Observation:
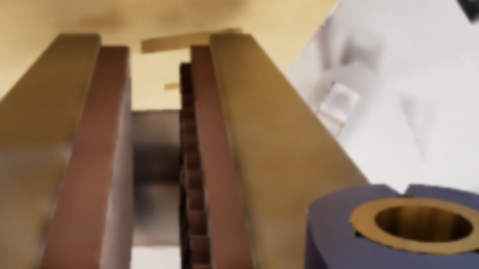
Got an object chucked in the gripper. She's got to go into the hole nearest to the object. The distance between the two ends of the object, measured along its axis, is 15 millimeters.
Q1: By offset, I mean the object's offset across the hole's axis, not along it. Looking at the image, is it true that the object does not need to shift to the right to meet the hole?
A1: No

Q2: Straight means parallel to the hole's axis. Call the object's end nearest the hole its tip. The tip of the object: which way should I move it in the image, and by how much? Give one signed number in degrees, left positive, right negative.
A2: 5.8°

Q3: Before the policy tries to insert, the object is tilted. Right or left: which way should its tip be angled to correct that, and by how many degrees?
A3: Left, 5.8 degrees

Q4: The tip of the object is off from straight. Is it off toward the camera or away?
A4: away

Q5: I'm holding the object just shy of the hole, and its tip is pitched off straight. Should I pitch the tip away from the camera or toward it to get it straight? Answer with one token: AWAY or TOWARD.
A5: TOWARD

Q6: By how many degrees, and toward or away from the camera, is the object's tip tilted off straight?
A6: 4.5 degrees, away from the camera.

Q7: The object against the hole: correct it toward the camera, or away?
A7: away
